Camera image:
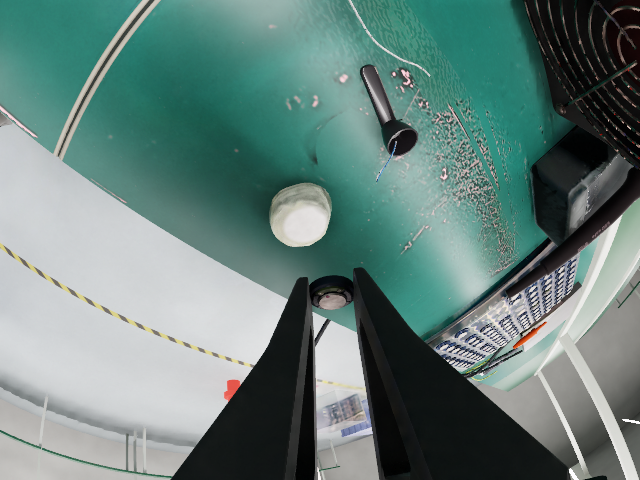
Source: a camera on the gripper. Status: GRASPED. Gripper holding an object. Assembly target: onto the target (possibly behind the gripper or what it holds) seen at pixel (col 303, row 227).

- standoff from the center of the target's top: 29.4 mm

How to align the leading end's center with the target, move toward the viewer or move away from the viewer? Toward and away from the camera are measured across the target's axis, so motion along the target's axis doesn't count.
toward

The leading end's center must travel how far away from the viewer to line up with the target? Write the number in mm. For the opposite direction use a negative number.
-4.6

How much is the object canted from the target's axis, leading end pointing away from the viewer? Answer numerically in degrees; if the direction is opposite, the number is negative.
-1
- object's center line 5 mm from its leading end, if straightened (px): [335, 301]
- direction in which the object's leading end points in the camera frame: [-0.06, -0.70, 0.72]
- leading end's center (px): [331, 290]
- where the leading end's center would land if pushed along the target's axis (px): [313, 233]
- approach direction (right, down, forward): [-0.22, -0.65, 0.73]

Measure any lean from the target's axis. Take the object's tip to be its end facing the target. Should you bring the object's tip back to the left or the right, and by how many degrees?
The left, 9°

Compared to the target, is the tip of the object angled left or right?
Right.
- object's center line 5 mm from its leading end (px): [332, 302]
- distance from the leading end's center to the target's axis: 5.6 mm
